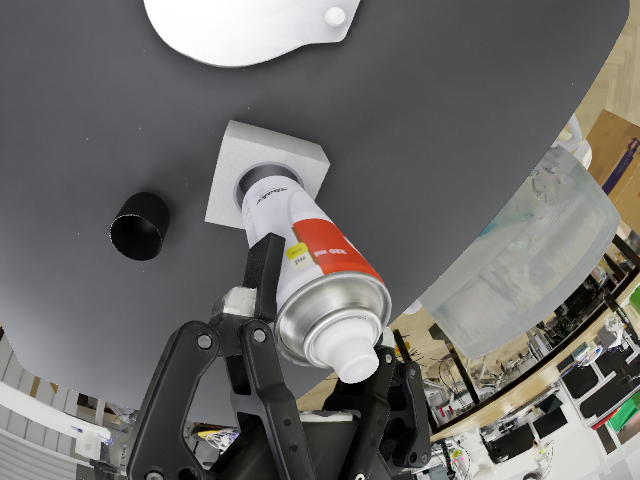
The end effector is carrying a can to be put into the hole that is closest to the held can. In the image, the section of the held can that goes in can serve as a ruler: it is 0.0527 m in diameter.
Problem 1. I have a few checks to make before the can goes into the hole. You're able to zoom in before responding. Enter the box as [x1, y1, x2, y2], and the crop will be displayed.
[110, 120, 470, 480]
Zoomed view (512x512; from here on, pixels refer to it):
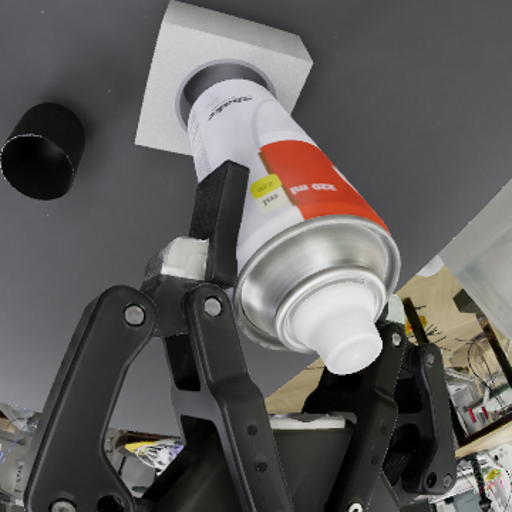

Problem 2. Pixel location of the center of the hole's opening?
(226, 105)

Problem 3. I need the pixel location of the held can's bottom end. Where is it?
(233, 122)

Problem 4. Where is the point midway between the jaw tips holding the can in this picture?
(299, 193)

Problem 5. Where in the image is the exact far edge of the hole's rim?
(229, 144)

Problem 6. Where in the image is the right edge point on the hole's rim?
(272, 101)

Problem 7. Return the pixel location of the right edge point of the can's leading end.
(277, 116)

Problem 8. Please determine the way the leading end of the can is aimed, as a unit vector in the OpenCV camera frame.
[-0.31, -0.44, 0.84]

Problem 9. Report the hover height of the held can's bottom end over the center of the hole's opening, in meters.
0.007 m

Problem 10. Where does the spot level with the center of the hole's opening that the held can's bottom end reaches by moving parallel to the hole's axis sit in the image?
(233, 116)

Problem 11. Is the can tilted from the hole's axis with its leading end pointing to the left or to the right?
left

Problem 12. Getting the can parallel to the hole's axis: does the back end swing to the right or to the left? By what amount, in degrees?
left, 8°

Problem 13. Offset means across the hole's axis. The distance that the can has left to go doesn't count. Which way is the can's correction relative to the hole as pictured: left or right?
Left

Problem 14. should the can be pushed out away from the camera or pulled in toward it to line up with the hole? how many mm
pulled in toward the camera, 7 mm

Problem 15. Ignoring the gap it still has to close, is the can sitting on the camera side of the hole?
No

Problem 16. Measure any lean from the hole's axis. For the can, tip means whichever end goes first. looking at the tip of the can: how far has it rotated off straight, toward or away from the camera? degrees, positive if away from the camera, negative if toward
+11°

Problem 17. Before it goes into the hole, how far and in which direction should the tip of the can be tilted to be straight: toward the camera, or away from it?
11° toward the camera
